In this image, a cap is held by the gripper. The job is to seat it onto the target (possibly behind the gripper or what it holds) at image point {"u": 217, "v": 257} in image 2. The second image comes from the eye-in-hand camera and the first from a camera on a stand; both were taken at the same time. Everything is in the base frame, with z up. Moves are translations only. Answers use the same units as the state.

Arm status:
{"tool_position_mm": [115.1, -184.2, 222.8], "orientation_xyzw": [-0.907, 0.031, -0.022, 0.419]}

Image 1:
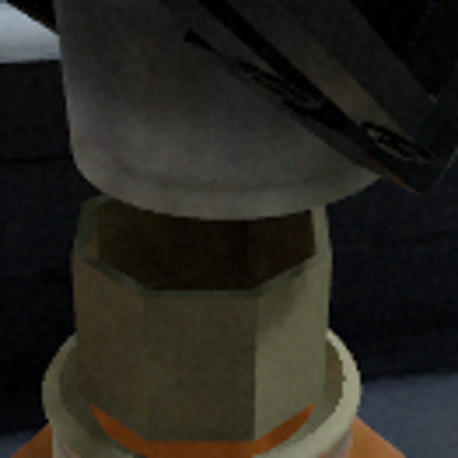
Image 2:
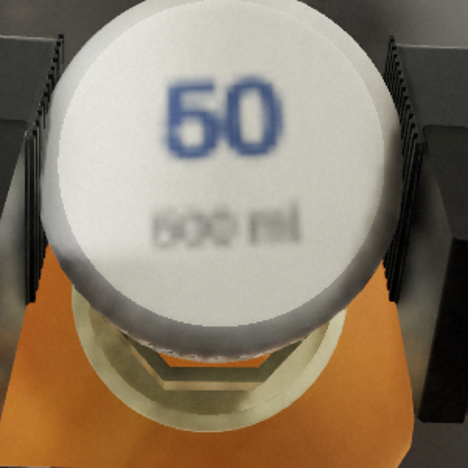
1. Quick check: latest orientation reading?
[-0.907, 0.031, -0.022, 0.419]

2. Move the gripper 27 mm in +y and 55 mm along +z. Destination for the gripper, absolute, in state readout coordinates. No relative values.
[115.1, -157.2, 277.8]
